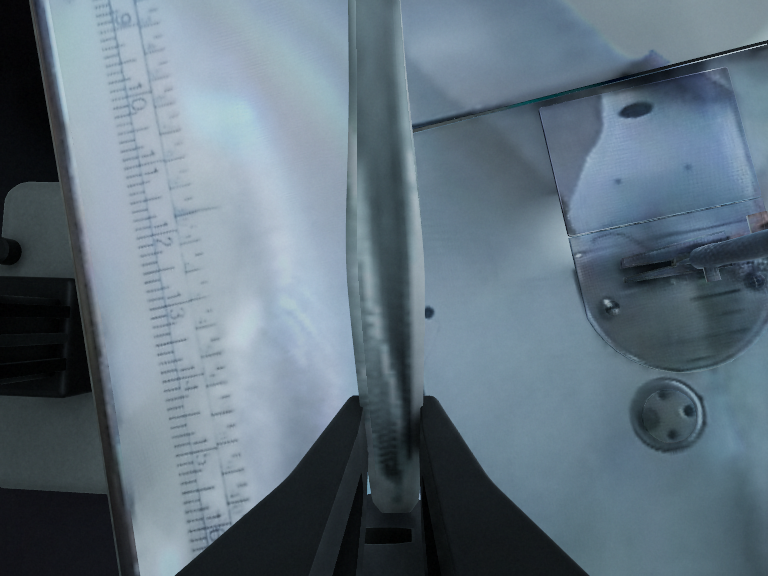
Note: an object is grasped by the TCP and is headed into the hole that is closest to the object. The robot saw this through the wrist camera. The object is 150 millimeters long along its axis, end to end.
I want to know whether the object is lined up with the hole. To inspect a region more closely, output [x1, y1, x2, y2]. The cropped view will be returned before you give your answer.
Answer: [250, 296, 530, 576]
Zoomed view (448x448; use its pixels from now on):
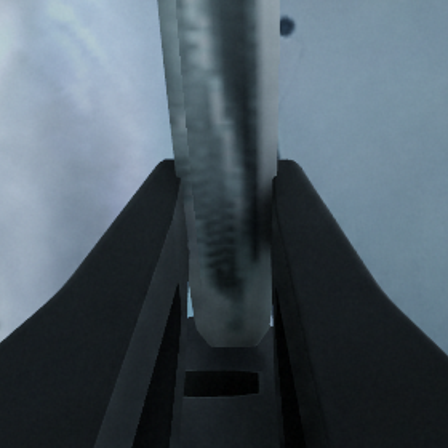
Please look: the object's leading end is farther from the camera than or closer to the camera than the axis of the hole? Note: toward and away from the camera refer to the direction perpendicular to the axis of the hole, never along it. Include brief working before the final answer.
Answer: Leading end at [233, 336], hole at [215, 383]
Gap along the axis ≈ 3.9 mm
Pushed straight in, it lands at [234, 355]
Its miss has a component of 26.5 px farther from the camera
Scale that way ≈ 5.28 px/mm
Offset = 26.5 / 5.28 = 5.0 mm
Answer: farther
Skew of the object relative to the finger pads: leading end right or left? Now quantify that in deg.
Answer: 0°
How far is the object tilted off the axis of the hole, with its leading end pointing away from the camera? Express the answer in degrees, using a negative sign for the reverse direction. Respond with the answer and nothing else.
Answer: +20
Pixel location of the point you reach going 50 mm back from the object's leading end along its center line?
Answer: [226, 130]
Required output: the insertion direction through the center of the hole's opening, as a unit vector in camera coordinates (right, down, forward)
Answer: [0.05, 0.93, 0.37]
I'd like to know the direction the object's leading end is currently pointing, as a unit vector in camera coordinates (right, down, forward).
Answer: [0.03, 0.74, 0.67]
